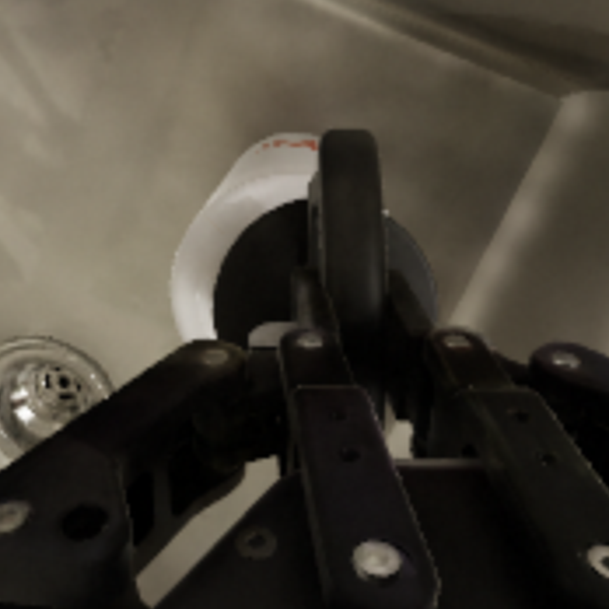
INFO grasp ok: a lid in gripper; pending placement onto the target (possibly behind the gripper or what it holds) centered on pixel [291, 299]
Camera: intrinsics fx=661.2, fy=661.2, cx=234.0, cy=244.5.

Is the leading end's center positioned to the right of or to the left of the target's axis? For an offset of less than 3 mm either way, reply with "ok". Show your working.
Leading end at (316, 305), target at (291, 299)
Gap along the axis ≈ 20.0 mm
Pushed straight on, it lands at (314, 286)
Its miss has a component of 23.3 px to the right
Scale that way ≈ 2.79 px/mm
Offset = 23.3 / 2.79 = 8.4 mm
Answer: right
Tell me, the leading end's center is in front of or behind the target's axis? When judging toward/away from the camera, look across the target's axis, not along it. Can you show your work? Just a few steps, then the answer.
Leading end at (316, 305), target at (291, 299)
Gap along the axis ≈ 20.0 mm
Pushed straight on, it lands at (314, 286)
Its miss has a component of 12.7 px toward the viewer
Scale that way ≈ 2.64 px/mm
Offset = 12.7 / 2.64 = 4.8 mm
Answer: in front
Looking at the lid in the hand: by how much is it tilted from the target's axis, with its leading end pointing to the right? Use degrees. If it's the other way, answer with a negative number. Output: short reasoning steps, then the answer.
Leading end at (316, 305)
50 mm back along its center line: (343, 312)
If it were straight, that would be at (321, 369)
The difference has a component of 23.5 px to the right
At about 3.95 px/mm, that's 23.5 / 3.95 = 5.9 mm
Its tail end leans asin(5.9 / 50) = 7° that way, so its leading end points to the left
Answer: -7
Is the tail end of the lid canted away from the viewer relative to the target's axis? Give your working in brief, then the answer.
Leading end at (316, 305)
50 mm back along its center line: (343, 312)
If it were straight, that would be at (321, 369)
The difference has a component of 52.3 px toward the viewer
At about 3.66 px/mm, that's 52.3 / 3.66 = 14.3 mm
Its tail end leans asin(14.3 / 50) = 17° that way, so its leading end points away from the viewer
Answer: no
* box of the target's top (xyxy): [174, 182, 409, 405]
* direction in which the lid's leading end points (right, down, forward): [-0.02, 0.05, 1.00]
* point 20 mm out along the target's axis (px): (291, 319)
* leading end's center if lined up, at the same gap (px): (291, 319)
